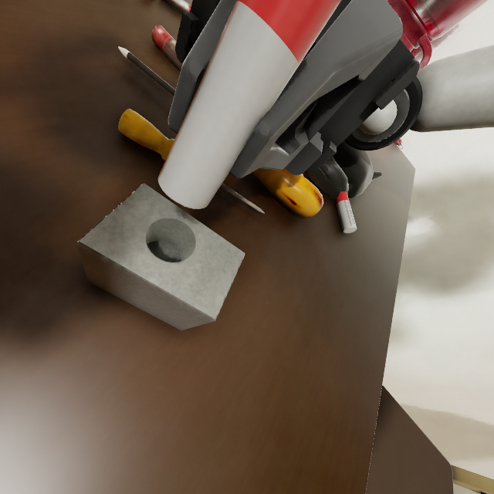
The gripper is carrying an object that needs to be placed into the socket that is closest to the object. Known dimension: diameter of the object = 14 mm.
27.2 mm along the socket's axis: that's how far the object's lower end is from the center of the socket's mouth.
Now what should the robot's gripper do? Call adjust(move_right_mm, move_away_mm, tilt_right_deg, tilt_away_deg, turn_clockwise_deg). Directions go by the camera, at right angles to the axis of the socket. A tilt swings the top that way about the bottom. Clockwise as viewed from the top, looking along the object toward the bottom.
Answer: adjust(3.5, 0.1, -2, -21, 0)

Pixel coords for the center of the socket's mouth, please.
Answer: (172, 239)

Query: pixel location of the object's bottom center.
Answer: (183, 192)

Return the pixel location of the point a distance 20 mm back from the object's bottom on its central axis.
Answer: (222, 121)

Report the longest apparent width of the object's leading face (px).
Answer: 57

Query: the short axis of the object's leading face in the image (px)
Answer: 26

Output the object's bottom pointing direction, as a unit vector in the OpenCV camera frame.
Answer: [-0.58, 0.63, 0.52]

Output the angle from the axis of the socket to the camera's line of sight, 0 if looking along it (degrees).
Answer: 28

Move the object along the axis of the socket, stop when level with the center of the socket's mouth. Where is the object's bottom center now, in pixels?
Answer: (163, 235)

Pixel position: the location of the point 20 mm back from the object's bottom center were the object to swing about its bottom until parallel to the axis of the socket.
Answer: (212, 132)

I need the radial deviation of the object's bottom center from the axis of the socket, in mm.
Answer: 3.5
